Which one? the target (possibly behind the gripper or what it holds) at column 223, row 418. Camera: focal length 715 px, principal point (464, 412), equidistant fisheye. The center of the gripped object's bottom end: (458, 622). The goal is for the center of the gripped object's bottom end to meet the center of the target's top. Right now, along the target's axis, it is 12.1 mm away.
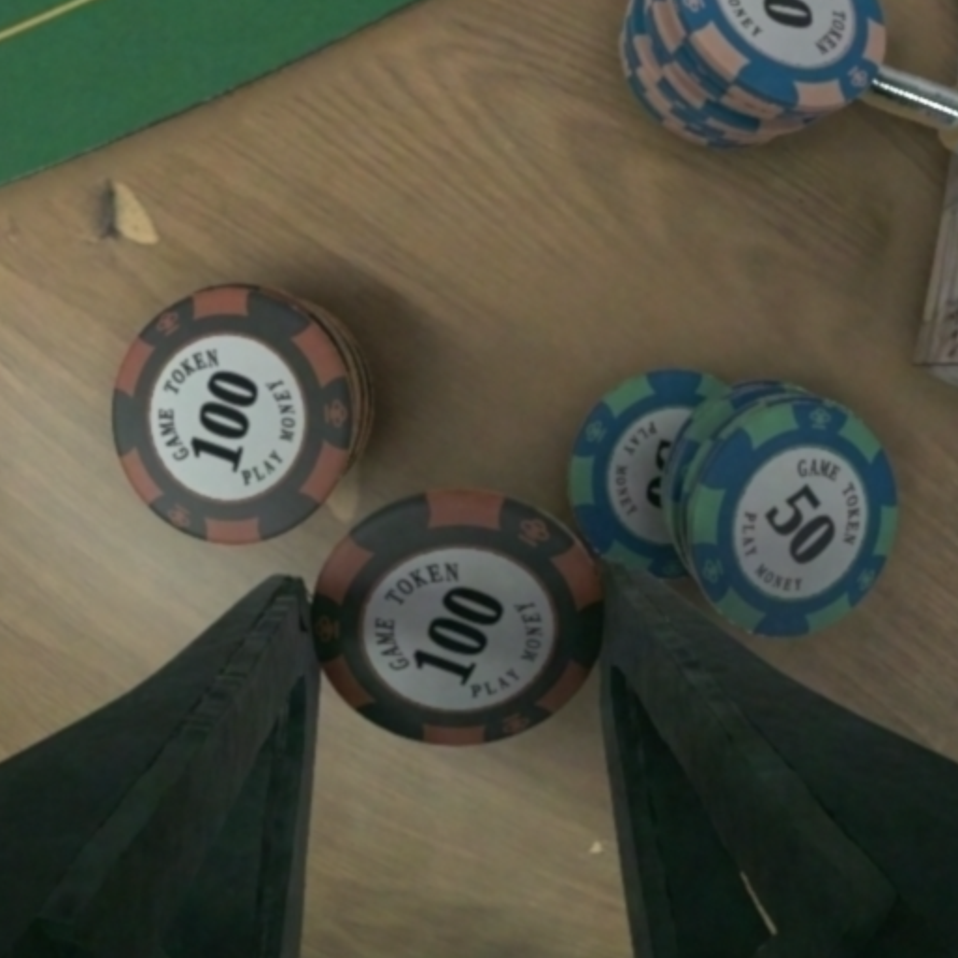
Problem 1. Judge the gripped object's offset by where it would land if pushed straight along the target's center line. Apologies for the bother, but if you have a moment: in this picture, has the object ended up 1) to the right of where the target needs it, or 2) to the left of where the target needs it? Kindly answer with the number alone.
1
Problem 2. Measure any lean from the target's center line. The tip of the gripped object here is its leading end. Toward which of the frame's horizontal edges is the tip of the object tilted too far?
Toward the top edge
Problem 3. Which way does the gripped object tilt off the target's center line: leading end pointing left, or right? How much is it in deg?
1° left
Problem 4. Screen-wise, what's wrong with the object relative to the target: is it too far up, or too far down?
It's too far down on the screen.
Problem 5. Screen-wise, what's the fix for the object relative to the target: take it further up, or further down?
Take it further up on the screen.
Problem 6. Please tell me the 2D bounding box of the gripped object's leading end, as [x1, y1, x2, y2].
[312, 486, 602, 734]
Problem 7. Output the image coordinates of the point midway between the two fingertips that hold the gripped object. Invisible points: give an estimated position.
(457, 610)
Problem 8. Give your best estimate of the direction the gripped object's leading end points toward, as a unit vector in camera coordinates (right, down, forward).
[-0.03, -0.23, 0.97]
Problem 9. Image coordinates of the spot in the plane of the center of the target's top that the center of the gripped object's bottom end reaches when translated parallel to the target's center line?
(457, 595)
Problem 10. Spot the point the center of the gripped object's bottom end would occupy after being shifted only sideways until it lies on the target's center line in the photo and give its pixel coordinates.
(196, 424)
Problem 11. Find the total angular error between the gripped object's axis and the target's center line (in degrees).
10
